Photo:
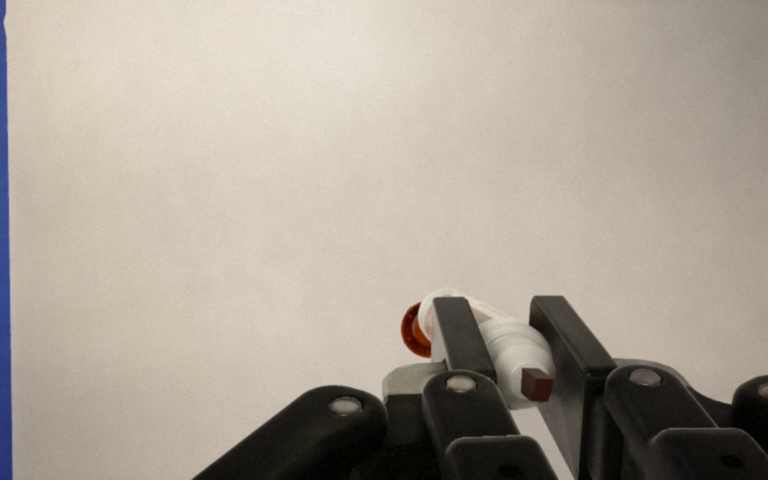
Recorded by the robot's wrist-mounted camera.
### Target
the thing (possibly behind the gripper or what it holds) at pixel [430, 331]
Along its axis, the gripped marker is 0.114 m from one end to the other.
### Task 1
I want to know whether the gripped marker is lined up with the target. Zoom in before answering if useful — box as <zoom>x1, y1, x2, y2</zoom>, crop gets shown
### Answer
<zoom>410, 250, 530, 370</zoom>
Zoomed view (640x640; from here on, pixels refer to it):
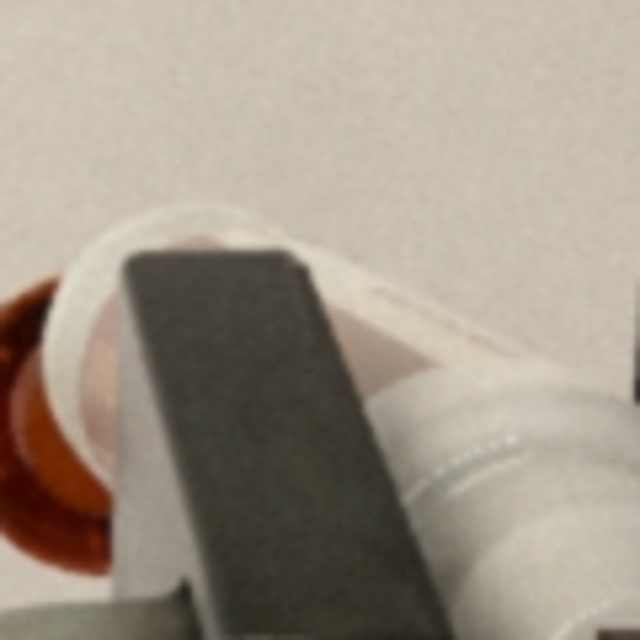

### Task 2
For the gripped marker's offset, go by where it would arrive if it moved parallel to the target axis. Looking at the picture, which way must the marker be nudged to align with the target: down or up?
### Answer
Down

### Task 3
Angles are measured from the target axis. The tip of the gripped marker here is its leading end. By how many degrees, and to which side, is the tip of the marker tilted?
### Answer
4° to the left

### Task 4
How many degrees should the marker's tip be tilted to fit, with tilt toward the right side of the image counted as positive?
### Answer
4°

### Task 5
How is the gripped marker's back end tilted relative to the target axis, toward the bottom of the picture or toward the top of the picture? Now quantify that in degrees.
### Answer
1° down
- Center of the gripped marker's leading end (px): x=193, y=354
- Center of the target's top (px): x=110, y=432
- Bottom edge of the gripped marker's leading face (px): x=193, y=507
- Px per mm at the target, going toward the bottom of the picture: 17.3
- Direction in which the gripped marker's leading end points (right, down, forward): [-0.06, -0.01, 1.00]

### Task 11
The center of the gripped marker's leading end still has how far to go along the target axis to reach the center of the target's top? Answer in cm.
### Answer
Hard to tell when looking along the axis: about 0.00 to 2.40 cm. A look from the side would help.
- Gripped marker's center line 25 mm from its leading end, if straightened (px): x=230, y=398
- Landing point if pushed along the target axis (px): x=191, y=351
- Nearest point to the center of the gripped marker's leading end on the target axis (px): x=112, y=435
